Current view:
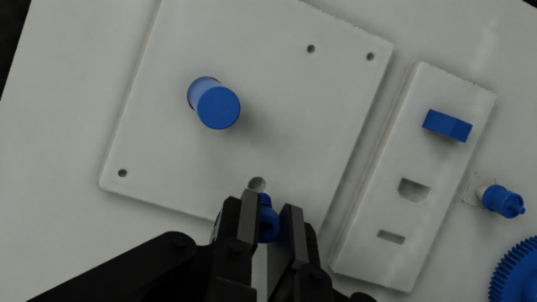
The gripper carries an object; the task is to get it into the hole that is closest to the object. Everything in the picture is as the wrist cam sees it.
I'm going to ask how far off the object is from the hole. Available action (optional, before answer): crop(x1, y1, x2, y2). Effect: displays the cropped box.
crop(210, 150, 310, 250)
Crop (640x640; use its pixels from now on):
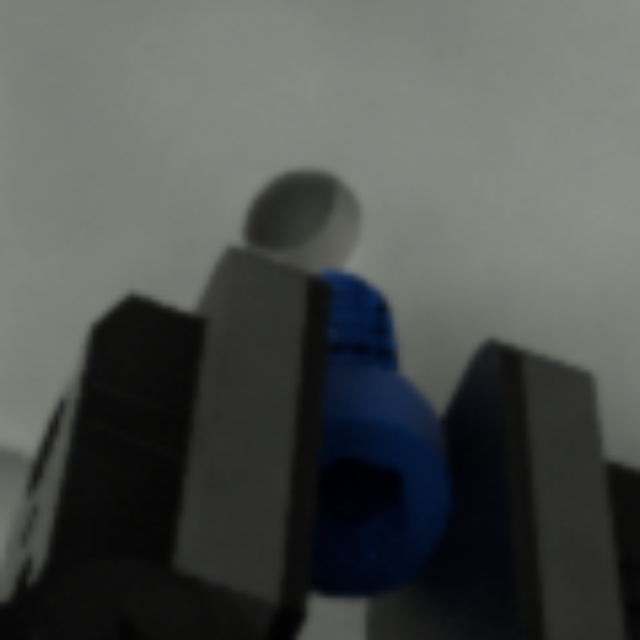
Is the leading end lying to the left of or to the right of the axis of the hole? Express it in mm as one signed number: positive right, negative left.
-1
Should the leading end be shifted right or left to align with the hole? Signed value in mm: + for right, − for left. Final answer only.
1
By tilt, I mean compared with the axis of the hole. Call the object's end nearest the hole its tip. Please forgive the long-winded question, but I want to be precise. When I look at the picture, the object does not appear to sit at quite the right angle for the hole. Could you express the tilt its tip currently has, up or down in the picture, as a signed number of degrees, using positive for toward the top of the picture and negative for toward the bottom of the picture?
+5.4°
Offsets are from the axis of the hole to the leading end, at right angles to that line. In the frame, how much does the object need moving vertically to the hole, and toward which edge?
2 mm, toward the top edge
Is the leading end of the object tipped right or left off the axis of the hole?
Right
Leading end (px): (333, 322)
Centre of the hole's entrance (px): (304, 228)
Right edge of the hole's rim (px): (362, 224)
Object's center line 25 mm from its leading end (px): (348, 486)
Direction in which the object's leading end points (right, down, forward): [-0.05, -0.32, 0.95]
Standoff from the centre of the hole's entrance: 17 mm
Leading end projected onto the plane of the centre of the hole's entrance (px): (285, 252)
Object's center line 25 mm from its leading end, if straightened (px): (421, 447)
